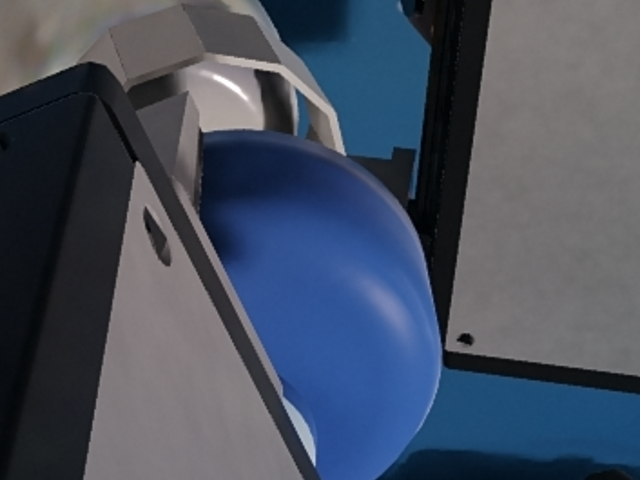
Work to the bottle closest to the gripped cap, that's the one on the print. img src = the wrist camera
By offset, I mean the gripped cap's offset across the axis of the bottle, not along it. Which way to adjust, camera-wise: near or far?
Near.
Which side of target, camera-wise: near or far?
Far.
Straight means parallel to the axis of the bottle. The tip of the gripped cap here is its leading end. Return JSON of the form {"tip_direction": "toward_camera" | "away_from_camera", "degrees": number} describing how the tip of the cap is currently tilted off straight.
{"tip_direction": "away_from_camera", "degrees": 6}
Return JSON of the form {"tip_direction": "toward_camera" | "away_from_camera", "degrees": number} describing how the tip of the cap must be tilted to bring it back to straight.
{"tip_direction": "toward_camera", "degrees": 6}
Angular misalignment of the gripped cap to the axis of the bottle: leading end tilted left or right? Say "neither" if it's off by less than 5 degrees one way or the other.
right
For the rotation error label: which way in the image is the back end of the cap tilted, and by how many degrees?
Left, 14°
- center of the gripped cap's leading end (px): [244, 291]
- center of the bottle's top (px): [207, 192]
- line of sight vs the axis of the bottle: 33 degrees
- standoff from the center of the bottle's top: 29.0 mm
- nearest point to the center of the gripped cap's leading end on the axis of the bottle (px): [243, 280]
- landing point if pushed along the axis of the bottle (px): [207, 203]
